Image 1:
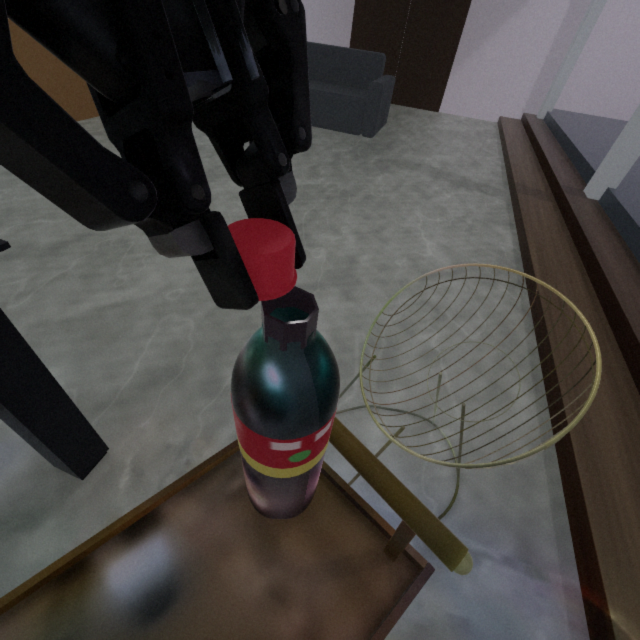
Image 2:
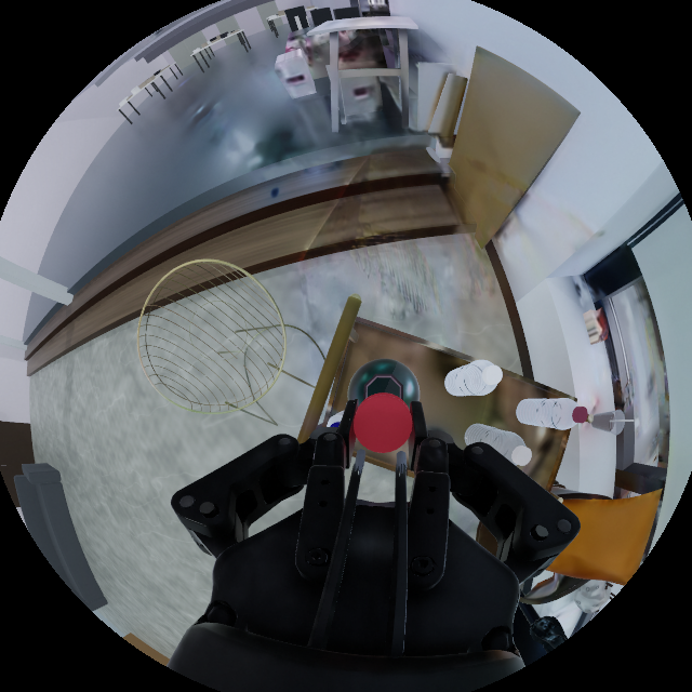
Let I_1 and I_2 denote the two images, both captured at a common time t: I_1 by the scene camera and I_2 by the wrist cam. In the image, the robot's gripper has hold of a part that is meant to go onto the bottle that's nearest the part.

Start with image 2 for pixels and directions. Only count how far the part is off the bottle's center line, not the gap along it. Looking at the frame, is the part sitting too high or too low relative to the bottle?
Too low
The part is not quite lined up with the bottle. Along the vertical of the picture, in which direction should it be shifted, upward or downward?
Upward
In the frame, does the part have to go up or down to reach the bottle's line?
It has to go up in the frame.
